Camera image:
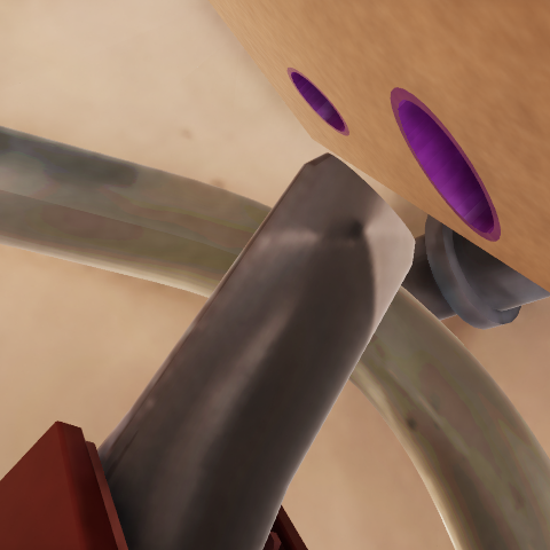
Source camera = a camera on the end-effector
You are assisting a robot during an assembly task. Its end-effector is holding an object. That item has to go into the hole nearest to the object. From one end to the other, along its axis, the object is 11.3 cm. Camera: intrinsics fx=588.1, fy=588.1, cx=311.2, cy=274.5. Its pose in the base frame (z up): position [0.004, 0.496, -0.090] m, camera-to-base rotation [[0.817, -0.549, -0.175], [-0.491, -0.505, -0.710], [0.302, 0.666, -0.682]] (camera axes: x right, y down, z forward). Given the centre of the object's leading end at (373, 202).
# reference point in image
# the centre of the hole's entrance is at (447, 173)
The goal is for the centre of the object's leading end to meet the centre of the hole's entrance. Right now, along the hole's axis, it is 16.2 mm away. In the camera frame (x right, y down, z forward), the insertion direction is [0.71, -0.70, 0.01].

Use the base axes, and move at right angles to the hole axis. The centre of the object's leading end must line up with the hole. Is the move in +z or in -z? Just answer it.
-z
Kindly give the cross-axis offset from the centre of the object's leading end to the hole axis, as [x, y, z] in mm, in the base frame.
[-1.8, -14.9, -6.7]
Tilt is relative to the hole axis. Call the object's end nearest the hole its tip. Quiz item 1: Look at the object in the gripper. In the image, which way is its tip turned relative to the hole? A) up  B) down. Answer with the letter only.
A
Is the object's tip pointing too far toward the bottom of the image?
No
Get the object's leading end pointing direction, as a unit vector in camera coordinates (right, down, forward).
[0.54, -0.84, 0.09]
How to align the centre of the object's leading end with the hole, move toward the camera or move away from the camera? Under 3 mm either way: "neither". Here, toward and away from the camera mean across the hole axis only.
away
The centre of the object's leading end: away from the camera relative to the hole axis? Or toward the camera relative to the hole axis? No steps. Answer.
toward
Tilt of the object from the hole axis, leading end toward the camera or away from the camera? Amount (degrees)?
5° away
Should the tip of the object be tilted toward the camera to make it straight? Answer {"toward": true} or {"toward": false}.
{"toward": true}
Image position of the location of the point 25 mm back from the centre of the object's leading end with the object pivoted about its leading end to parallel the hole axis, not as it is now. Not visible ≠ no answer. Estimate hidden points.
(261, 312)
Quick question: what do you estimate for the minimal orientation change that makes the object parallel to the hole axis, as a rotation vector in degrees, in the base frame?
[-1, -13, -5]
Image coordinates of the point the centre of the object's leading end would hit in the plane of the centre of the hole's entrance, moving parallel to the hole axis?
(446, 131)
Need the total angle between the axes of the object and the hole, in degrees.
14
